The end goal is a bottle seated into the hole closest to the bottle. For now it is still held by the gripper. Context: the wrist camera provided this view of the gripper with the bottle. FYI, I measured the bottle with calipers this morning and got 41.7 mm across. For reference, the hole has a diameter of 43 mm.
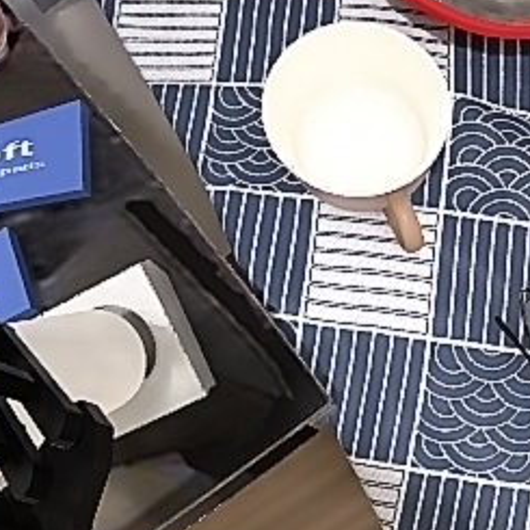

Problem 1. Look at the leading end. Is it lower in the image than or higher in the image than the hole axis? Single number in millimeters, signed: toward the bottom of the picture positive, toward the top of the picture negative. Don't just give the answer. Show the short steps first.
Leading end at (96, 360), hole at (111, 350)
Gap along the axis ≈ 48.0 mm
Pushed straight in, it lands at (118, 342)
Its miss has a component of 8.5 px toward the top of the picture
Scale that way ≈ 2.11 px/mm
Offset = 8.5 / 2.11 = 4.0 mm
Final answer: -4.0
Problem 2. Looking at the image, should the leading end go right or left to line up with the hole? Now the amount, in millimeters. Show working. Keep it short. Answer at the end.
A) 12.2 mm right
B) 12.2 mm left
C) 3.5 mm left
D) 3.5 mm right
Leading end at (96, 360), hole at (111, 350)
Gap along the axis ≈ 48.0 mm
Pushed straight in, it lands at (118, 342)
Its miss has a component of 7.4 px right
Scale that way ≈ 2.1 px/mm
Offset = 7.4 / 2.1 = 3.5 mm
Final answer: C
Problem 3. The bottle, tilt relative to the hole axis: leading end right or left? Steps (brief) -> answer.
Leading end at (96, 360)
30 mm back along its center line: (72, 369)
If it were straight, that would be at (79, 374)
The difference has a component of 7.5 px left
At about 2.59 px/mm, that's 7.5 / 2.59 = 2.9 mm
Its tail end leans asin(2.9 / 30) = 6° that way, so its leading end points right
Final answer: Right
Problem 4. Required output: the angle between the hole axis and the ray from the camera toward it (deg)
15°
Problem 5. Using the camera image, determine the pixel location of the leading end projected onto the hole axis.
(88, 369)
